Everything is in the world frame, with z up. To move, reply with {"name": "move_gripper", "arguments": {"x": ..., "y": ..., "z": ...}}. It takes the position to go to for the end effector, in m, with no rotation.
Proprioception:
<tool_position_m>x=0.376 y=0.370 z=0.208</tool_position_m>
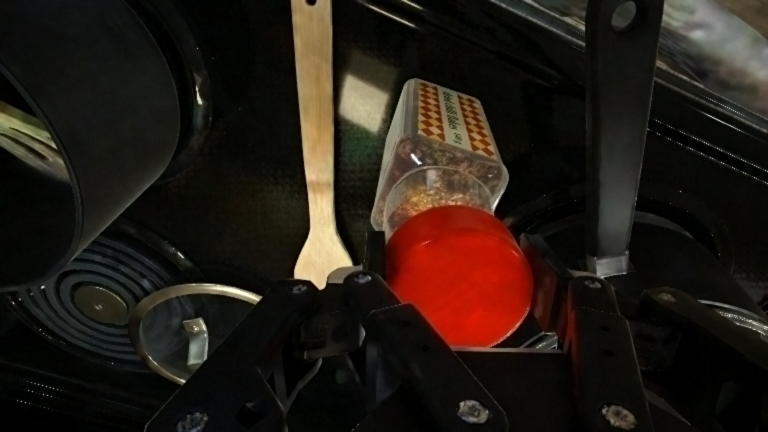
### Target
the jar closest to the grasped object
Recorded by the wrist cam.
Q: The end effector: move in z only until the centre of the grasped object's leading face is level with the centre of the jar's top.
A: {"name": "move_gripper", "arguments": {"x": 0.376, "y": 0.370, "z": 0.194}}
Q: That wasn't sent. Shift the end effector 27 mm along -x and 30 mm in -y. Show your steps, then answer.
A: Now at x=0.376 y=0.370 z=0.208
Move by x=-0.027 y=-0.030 z=0.000
x: 0.376 - 0.027 = 0.349
y: 0.370 - 0.030 = 0.340
z: 0.208 + 0.000 = 0.208
Answer: {"name": "move_gripper", "arguments": {"x": 0.349, "y": 0.340, "z": 0.208}}
